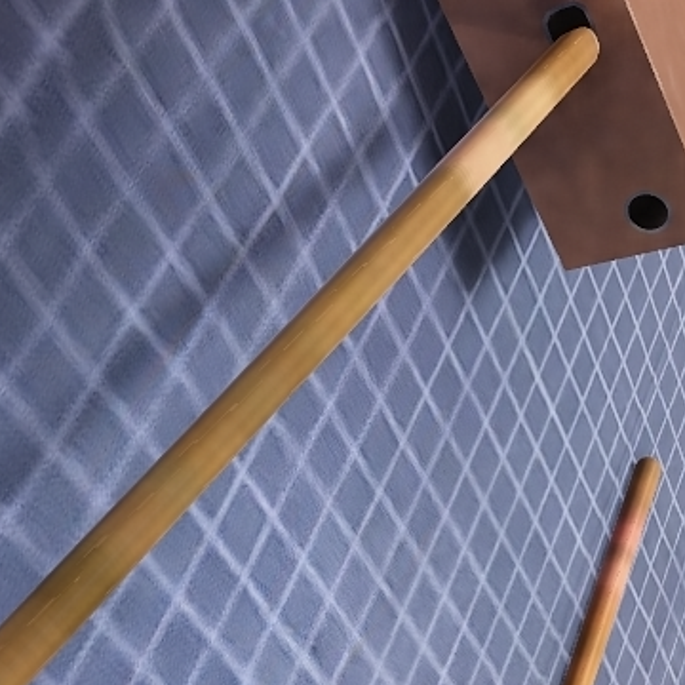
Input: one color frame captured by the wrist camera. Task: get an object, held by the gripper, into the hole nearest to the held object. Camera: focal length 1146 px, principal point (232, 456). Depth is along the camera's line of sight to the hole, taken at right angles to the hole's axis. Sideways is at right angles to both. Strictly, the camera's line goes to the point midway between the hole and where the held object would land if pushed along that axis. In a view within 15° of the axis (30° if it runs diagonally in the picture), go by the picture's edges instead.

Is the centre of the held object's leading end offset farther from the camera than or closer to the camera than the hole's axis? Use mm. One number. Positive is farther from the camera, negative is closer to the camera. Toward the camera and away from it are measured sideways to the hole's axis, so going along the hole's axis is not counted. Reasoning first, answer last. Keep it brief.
Leading end at (584, 41), hole at (569, 29)
Gap along the axis ≈ 4.6 mm
Pushed straight in, it lands at (593, 31)
Its miss has a component of 14.7 px closer to the camera
Scale that way ≈ 5.14 px/mm
Offset = 14.7 / 5.14 = 2.9 mm
Answer: -2.9
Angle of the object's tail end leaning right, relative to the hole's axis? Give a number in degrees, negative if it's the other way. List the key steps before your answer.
Leading end at (584, 41)
50 mm back along its center line: (461, 173)
If it were straight, that would be at (465, 174)
The difference has a component of 4.0 px left
At about 6.3 px/mm, that's 4.0 / 6.3 = 0.6 mm
Its tail end leans asin(0.6 / 50) = 1° that way, so its leading end points right
Answer: -1
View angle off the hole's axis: 31°
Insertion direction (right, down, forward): [0.55, -0.62, 0.56]
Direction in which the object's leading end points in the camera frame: [0.56, -0.62, 0.55]
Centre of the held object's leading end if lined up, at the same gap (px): (560, 39)
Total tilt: 1°
